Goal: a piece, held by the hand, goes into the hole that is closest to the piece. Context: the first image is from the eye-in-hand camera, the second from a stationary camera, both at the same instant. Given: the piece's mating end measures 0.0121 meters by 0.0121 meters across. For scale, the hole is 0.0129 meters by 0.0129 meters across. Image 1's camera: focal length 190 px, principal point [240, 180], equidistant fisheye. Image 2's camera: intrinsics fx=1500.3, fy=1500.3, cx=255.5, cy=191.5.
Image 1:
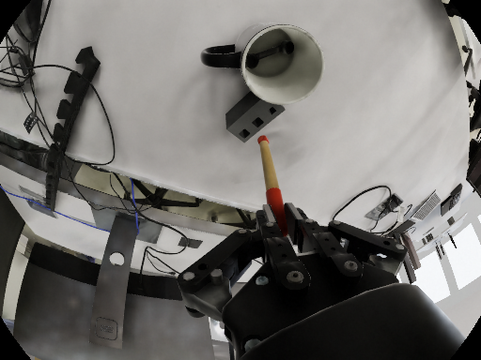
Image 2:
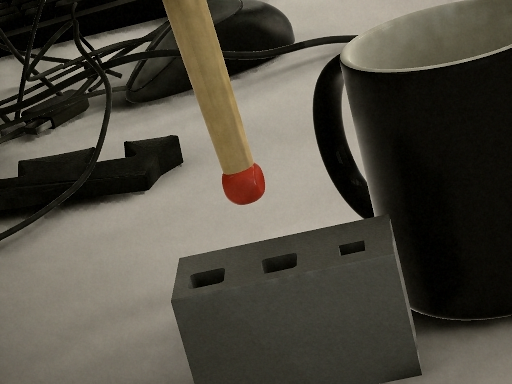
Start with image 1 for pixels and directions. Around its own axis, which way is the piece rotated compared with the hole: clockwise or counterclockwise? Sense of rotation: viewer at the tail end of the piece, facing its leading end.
clockwise

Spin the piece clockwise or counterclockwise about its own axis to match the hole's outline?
counterclockwise

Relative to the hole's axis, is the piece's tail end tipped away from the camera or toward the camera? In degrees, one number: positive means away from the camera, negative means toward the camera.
1

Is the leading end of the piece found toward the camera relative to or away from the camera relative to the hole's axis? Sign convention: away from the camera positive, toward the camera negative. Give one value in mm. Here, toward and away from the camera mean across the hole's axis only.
8

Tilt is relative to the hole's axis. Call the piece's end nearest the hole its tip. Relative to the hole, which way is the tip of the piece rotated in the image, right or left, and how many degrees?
Right, 3 degrees
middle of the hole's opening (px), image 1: [257, 122]
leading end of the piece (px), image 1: [262, 138]
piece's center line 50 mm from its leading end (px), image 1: [268, 165]
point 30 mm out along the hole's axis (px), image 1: [261, 134]
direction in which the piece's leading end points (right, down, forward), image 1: [-0.04, -0.76, 0.64]
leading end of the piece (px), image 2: [249, 200]
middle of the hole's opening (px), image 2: [278, 263]
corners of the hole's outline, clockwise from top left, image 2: [261, 259], [296, 252], [296, 267], [260, 274]
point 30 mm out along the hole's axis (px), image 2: [258, 184]
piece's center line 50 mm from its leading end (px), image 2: [204, 62]
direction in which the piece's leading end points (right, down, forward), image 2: [0.29, 0.90, 0.33]
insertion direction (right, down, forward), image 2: [0.24, 0.91, 0.34]
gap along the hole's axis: 28 mm
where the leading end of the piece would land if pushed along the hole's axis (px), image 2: [268, 273]
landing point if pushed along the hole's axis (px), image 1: [259, 126]
